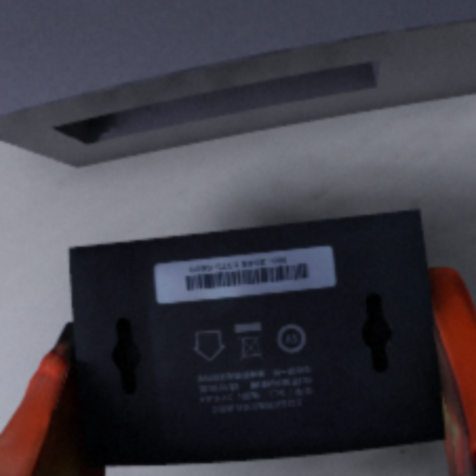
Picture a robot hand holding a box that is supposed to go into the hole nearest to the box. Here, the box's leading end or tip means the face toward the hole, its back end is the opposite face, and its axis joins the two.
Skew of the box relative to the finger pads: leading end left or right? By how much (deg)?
0°

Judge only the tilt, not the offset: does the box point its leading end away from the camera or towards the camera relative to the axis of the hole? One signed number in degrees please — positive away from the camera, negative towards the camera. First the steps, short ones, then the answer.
Leading end at (244, 236)
50 mm back along its center line: (265, 442)
If it were straight, that would be at (278, 436)
The difference has a component of 4.4 px towards the camera
At about 1.04 px/mm, that's 4.4 / 1.04 = 4.2 mm
Its back end leans asin(4.2 / 50) = 5° that way, so its leading end points away from the camera
Final answer: 5

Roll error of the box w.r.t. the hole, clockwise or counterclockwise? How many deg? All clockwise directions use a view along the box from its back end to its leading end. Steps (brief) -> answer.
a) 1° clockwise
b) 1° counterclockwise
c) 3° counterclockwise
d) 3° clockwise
Across its leading end, its midline runs from (85, 253) to (412, 217)
Matched to the hole, that would run from (88, 254) to (413, 216)
So it's rolled about 3° clockwise
Final answer: d

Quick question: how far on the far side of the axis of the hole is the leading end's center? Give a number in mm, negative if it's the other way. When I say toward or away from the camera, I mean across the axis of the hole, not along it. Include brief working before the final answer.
Leading end at (244, 236), hole at (217, 104)
Gap along the axis ≈ 34.4 mm
Pushed straight in, it lands at (223, 100)
Its miss has a component of 2.9 px towards the camera
Scale that way ≈ 1.1 px/mm
Offset = 2.9 / 1.1 = 2.6 mm
Final answer: -2.6

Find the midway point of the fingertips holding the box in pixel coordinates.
(256, 322)

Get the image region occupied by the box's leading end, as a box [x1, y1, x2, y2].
[68, 208, 419, 258]

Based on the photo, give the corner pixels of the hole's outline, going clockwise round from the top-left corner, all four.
(50, 127), (380, 60), (376, 87), (87, 144)

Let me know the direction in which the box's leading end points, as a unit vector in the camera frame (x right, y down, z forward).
[-0.10, -0.98, 0.17]

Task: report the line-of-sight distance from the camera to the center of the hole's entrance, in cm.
16.0 cm
